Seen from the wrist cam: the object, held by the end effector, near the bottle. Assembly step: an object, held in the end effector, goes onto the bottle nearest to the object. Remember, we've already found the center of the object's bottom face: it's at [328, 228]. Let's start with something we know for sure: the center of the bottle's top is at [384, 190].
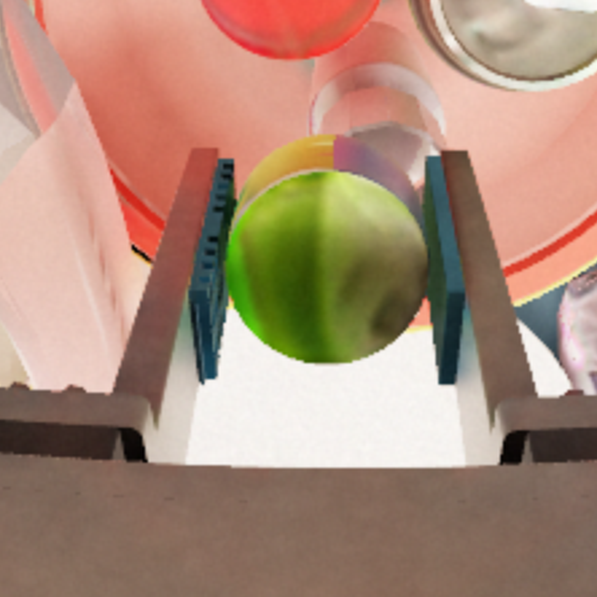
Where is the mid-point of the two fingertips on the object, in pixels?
[329, 197]
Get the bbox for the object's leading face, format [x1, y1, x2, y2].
[233, 133, 423, 318]
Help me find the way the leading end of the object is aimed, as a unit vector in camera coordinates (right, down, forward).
[-0.02, -0.17, 0.99]
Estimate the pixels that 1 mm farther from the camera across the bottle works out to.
4.0
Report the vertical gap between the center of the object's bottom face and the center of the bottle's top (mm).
21.6
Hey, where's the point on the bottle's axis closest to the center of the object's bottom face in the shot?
[388, 228]
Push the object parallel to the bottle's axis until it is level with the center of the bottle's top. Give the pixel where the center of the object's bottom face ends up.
[329, 190]
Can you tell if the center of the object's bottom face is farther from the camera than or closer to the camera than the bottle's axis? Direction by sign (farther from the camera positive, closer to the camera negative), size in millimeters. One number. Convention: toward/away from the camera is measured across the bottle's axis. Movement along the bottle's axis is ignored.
-0.8
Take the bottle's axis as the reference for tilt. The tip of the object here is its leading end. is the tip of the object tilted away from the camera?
yes
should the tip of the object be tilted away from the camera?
no
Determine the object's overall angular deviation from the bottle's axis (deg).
11
